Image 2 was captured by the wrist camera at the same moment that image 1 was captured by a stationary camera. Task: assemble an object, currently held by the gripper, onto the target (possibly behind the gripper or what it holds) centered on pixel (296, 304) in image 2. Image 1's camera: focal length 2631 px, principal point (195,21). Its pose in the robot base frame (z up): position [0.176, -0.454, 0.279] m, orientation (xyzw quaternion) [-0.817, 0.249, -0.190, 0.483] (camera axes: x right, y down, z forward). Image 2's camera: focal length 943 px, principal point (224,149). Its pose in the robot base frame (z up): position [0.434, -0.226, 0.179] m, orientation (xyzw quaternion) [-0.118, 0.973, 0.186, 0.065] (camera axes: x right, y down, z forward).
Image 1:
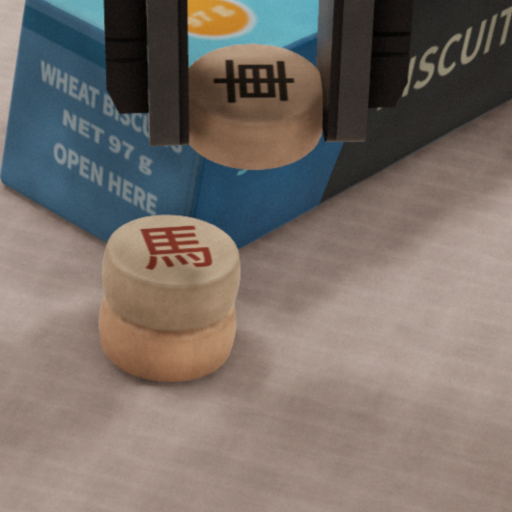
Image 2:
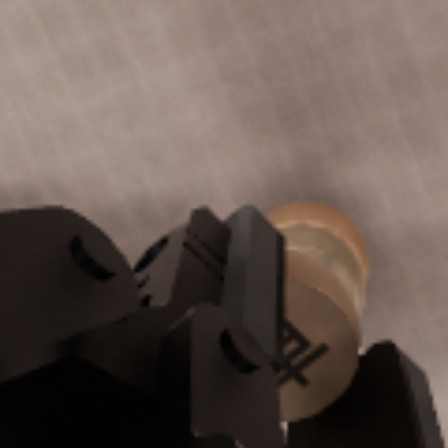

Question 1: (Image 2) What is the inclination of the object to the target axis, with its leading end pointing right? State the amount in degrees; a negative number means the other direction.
-6.5
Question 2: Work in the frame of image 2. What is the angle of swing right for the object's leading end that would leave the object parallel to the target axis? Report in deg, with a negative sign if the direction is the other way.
6.5
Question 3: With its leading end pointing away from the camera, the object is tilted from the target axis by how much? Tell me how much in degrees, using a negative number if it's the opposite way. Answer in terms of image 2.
2.5
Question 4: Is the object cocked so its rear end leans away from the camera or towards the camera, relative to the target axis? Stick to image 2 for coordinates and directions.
towards
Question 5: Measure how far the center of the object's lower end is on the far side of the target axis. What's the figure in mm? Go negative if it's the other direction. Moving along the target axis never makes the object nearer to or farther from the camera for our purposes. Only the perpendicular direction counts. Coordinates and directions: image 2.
-14.8
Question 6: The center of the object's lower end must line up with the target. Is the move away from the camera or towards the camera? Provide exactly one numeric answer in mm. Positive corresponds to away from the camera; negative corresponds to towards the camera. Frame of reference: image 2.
14.8
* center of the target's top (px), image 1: (173,247)
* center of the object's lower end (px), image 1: (252,130)
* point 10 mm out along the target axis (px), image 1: (176,201)
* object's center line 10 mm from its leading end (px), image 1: (253,83)
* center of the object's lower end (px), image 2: (275,317)
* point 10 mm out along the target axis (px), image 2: (291,331)
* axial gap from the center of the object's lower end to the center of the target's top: 31.0 mm
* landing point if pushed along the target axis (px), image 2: (295,231)
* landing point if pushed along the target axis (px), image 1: (238,280)
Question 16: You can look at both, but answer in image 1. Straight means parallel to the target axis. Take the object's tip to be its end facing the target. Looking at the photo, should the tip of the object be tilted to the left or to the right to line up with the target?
To the left.
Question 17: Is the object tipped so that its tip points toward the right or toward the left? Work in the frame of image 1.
Its tip points toward the right.
